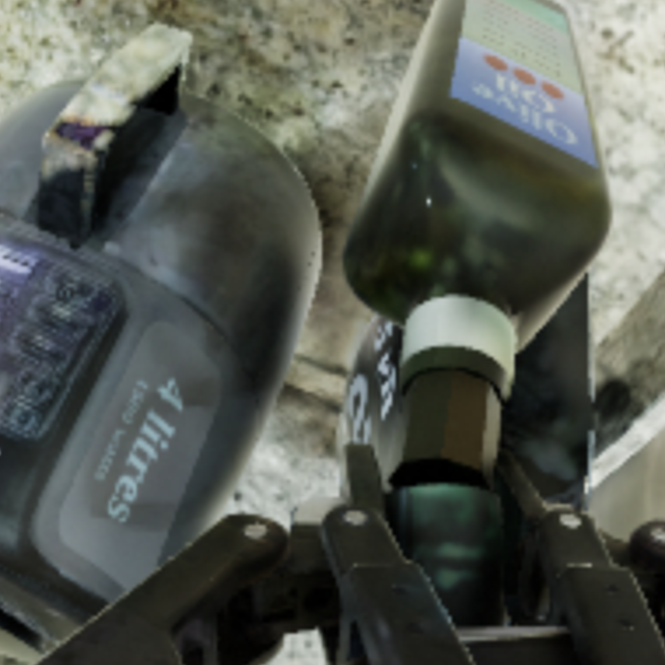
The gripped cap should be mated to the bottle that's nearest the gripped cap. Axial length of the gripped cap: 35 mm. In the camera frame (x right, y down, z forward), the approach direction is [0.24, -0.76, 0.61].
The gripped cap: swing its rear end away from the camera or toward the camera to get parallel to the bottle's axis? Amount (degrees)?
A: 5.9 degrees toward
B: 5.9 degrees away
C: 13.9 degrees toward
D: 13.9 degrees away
C
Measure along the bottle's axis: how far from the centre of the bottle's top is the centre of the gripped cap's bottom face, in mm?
4.8 mm
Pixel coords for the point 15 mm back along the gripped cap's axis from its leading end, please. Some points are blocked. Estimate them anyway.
(436, 567)
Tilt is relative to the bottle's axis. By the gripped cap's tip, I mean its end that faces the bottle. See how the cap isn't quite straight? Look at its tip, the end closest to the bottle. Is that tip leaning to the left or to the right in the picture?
Left
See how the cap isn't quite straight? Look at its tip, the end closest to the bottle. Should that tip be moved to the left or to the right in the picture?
Right
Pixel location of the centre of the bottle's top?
(439, 487)
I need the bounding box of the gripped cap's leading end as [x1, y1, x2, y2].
[369, 484, 500, 521]
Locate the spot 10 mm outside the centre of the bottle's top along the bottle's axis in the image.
(433, 523)
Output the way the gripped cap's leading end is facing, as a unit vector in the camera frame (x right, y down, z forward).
[0.04, -0.90, 0.44]
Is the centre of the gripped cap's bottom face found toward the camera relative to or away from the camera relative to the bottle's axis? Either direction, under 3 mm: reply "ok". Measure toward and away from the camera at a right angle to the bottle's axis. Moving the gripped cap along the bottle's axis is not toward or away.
ok
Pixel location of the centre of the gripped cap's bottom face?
(435, 504)
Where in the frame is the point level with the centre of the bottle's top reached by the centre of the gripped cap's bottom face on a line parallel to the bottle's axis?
(438, 487)
